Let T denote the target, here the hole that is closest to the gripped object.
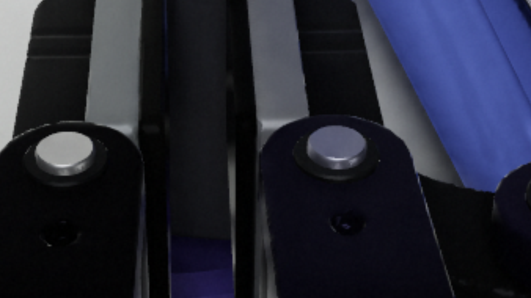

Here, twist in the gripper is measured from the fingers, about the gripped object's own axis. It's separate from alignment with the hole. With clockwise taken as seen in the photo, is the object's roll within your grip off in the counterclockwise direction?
No
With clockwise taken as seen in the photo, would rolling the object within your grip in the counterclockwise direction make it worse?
No
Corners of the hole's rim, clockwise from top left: [155, 226], [242, 215], [260, 264], [168, 275]
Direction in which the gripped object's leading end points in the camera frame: [0.02, 0.87, 0.50]
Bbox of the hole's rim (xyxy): [155, 215, 260, 275]
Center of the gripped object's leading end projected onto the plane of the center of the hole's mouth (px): [205, 239]
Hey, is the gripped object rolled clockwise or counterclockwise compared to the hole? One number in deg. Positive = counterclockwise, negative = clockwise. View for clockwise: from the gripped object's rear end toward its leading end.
-20
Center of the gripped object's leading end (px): [205, 219]
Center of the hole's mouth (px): [206, 244]
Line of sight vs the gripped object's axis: 54 deg
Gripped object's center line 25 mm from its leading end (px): [200, 41]
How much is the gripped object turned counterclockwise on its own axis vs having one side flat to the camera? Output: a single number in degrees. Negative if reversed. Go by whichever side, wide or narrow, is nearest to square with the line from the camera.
-10
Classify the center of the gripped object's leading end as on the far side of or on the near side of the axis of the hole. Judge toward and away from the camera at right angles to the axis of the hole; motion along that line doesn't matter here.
Far side
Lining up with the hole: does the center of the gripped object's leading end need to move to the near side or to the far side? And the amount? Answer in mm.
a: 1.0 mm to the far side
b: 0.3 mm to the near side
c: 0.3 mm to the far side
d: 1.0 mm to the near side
d
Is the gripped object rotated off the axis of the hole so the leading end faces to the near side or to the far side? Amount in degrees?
Far side, 1 deg
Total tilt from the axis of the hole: 1 deg
